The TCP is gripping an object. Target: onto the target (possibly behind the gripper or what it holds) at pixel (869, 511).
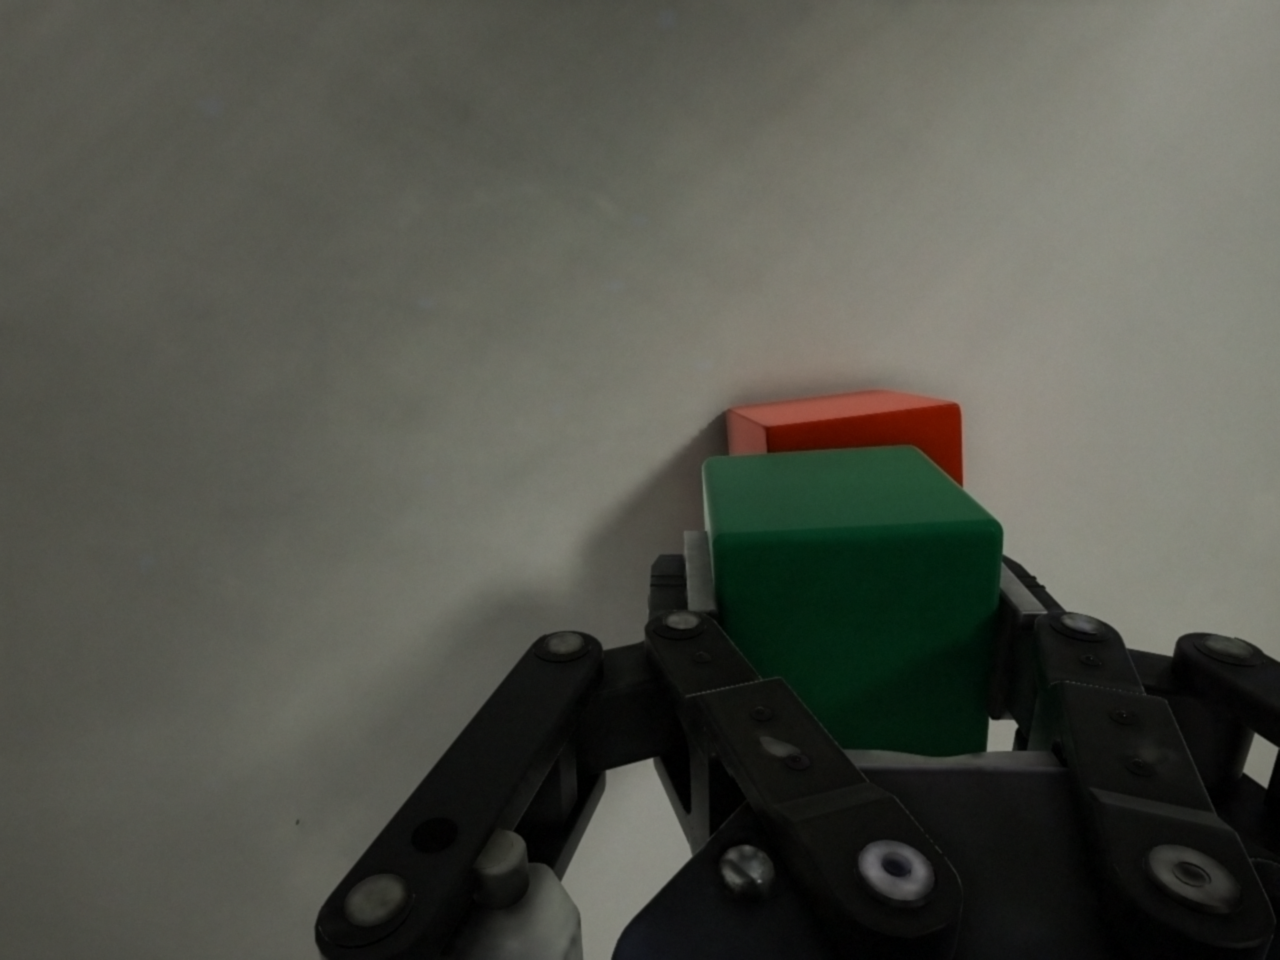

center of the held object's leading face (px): [808, 549]
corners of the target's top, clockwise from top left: [765, 426], [963, 402], [967, 591], [779, 617]
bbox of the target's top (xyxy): [765, 402, 967, 617]
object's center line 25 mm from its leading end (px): [828, 597]
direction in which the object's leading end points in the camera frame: [0.05, -0.31, 0.95]
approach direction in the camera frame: [-0.08, -0.19, 0.98]
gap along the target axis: 6.0 mm
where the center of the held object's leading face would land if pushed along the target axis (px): [801, 542]
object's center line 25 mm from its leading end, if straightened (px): [844, 583]

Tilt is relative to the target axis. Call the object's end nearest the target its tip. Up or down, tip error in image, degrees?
Up 7°

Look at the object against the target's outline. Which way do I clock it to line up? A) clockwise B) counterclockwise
B

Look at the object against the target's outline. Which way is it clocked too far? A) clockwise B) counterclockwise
A

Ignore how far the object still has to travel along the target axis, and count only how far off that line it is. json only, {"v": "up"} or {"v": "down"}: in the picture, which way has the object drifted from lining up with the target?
{"v": "down"}

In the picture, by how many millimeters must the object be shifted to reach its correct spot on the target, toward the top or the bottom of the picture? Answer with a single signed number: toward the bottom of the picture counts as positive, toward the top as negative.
-7.6 mm
